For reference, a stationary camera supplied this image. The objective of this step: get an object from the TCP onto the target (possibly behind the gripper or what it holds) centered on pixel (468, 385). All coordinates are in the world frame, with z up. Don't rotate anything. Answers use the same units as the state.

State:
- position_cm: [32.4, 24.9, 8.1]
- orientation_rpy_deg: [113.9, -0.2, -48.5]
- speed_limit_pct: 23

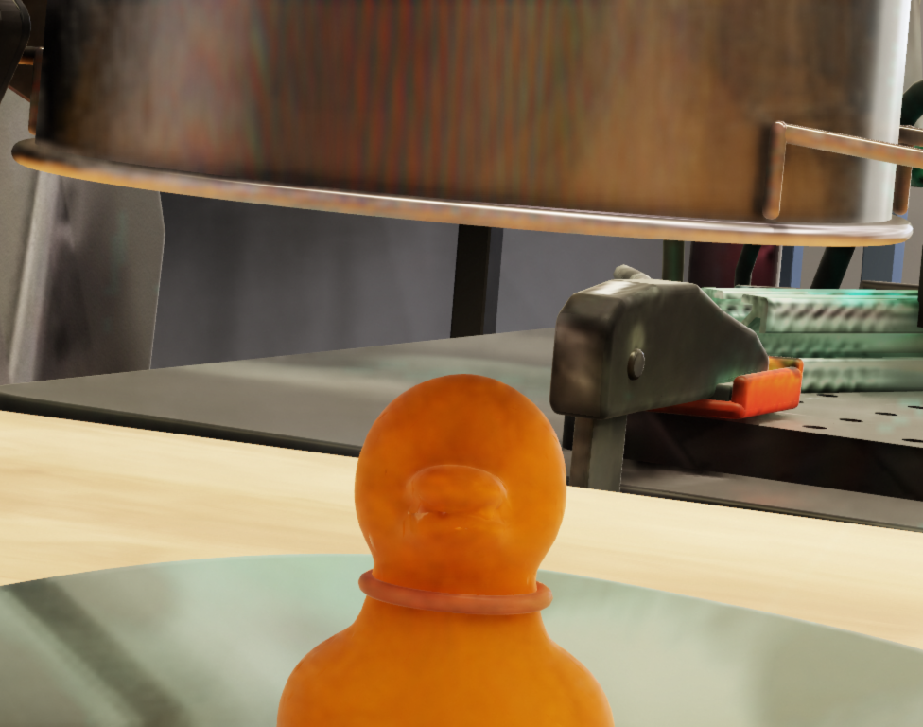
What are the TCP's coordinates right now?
[32.4, 24.9, 8.1]
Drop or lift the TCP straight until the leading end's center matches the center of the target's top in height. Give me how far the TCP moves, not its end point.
[0.0, 0.0, -2.0]
